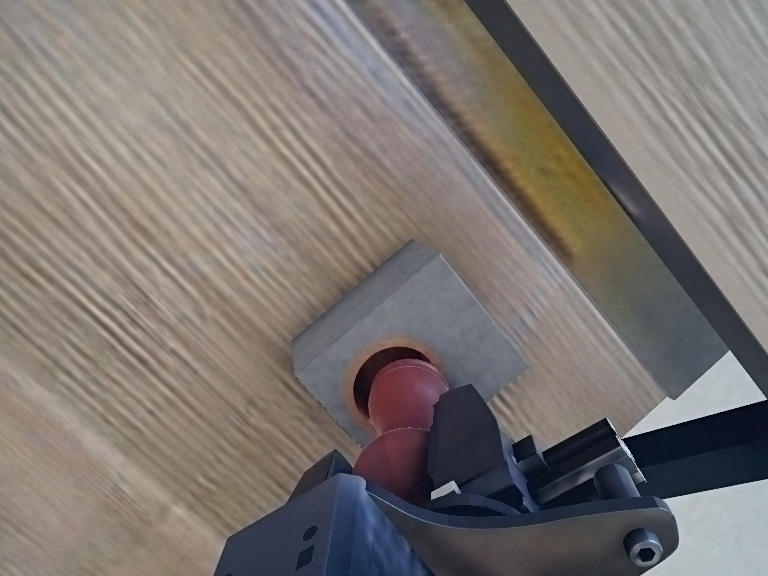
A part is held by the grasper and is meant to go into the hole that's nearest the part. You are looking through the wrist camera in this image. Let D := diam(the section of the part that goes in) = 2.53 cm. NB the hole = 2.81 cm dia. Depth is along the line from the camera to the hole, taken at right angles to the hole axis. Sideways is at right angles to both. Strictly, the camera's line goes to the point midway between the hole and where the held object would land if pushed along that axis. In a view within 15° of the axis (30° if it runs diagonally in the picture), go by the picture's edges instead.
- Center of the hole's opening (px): (396, 388)
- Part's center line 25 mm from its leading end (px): (410, 436)
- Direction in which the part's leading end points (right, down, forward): [0.03, -0.33, 0.94]
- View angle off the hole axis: 22°
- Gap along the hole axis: 0.004 m
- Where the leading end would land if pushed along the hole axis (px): (407, 388)
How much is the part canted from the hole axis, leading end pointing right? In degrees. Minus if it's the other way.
14
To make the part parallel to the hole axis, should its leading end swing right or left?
Left
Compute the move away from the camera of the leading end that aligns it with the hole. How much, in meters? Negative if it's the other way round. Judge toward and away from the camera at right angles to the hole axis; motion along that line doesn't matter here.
-0.002
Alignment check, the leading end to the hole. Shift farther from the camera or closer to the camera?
Closer
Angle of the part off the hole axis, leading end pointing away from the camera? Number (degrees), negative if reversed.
-3
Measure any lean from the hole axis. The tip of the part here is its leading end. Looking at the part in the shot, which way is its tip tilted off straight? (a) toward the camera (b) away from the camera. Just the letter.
a
